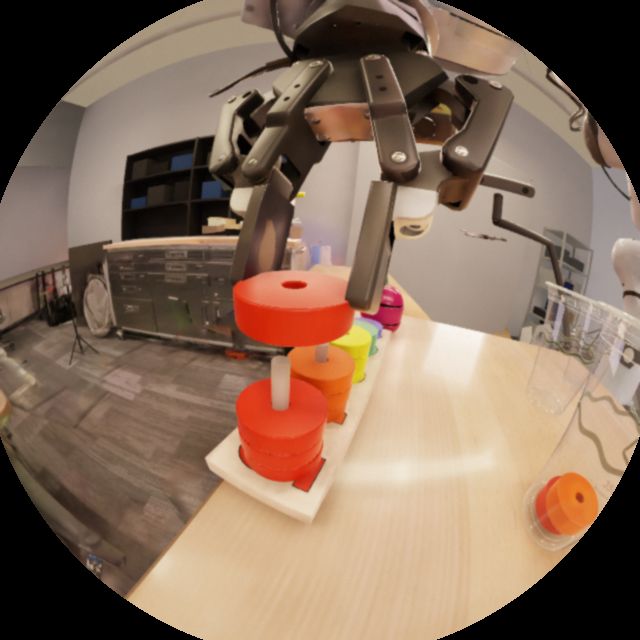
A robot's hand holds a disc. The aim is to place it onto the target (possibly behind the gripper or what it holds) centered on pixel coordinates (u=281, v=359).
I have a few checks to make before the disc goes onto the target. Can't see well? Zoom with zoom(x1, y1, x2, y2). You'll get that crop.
zoom(200, 230, 370, 400)
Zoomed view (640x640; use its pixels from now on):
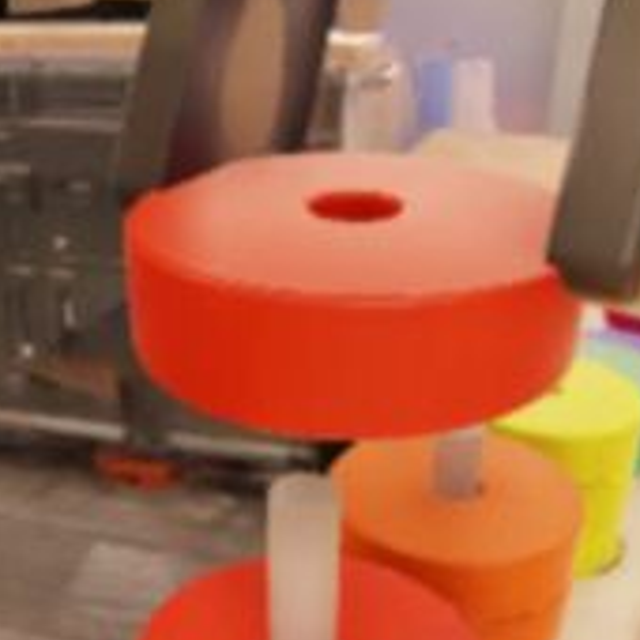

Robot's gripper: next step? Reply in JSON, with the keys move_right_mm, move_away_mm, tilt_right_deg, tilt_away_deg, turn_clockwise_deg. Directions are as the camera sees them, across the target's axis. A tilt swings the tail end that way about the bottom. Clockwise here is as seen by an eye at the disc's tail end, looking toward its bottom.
{"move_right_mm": -3.8, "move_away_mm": 1.5, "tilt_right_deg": 2, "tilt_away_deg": 4, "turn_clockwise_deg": 0}

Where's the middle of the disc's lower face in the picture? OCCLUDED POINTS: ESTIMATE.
[356, 324]

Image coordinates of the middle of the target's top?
[305, 489]

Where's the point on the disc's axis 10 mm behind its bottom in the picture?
[359, 209]

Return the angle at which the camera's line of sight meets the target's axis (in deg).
58 degrees

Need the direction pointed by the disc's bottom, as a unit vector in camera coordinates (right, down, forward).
[-0.06, 0.90, 0.43]

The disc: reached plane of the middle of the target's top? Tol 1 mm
no

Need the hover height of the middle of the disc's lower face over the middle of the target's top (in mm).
17.1 mm

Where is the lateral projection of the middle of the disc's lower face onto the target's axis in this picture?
[311, 315]

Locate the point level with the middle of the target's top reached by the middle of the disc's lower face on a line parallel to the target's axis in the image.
[346, 499]
